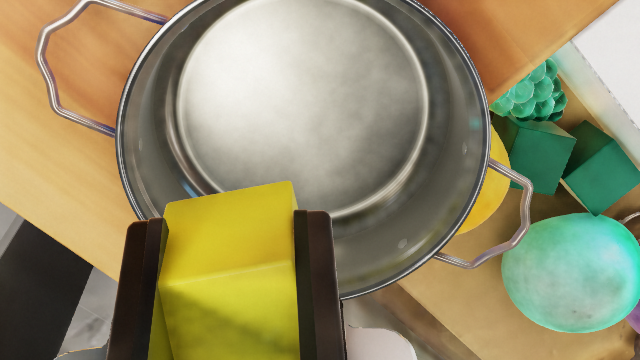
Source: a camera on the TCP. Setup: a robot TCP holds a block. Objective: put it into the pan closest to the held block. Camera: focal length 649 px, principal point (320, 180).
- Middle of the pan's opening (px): (305, 160)
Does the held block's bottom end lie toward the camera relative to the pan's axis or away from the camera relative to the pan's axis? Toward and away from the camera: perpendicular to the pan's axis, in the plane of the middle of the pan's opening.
Away
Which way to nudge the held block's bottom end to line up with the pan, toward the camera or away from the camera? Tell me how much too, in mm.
Toward, 7.1 mm
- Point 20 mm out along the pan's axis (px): (308, 199)
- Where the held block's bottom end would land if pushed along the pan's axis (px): (251, 182)
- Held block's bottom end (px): (245, 245)
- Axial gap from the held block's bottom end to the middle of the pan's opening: 29.3 mm
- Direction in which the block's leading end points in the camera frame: [-0.04, -0.51, 0.86]
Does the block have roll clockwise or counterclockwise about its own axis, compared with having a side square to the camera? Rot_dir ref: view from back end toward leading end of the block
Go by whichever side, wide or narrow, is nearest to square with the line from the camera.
Counterclockwise
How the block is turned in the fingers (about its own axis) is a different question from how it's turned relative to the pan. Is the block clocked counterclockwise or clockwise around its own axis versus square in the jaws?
Counterclockwise
